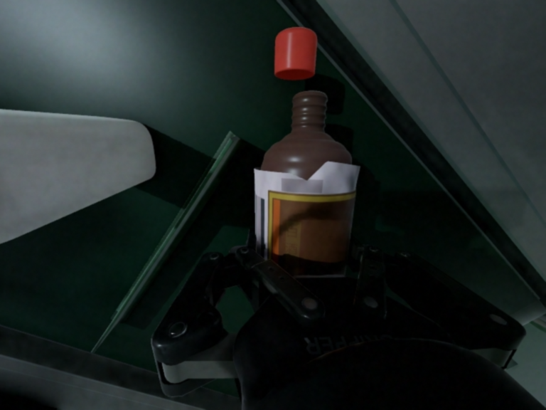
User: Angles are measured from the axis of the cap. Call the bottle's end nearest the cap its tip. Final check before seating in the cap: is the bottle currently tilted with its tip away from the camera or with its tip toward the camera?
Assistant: It is tilted with its tip 8.8° away from the camera.
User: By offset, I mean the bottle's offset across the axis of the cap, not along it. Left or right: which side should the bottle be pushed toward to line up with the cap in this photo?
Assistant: left
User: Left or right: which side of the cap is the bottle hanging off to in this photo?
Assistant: right
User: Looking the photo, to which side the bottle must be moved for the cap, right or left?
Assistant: Left
